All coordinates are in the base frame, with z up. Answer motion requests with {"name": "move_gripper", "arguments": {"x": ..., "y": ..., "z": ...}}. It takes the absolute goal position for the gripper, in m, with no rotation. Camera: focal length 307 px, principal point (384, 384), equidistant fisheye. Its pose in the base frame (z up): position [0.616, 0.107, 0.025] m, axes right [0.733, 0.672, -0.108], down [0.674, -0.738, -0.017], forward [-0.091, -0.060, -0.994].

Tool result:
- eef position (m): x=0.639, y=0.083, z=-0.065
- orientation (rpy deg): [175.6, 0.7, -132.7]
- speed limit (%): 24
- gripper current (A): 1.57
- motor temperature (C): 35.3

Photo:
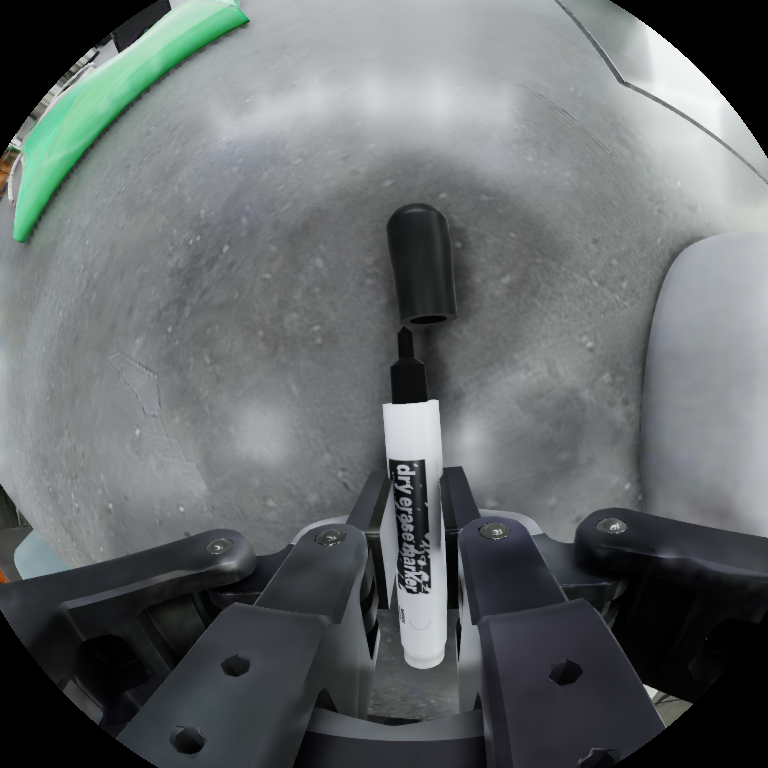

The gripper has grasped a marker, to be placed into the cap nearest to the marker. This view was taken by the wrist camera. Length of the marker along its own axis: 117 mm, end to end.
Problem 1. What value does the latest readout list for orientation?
[175.6, 0.7, -132.7]
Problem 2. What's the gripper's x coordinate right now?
0.639
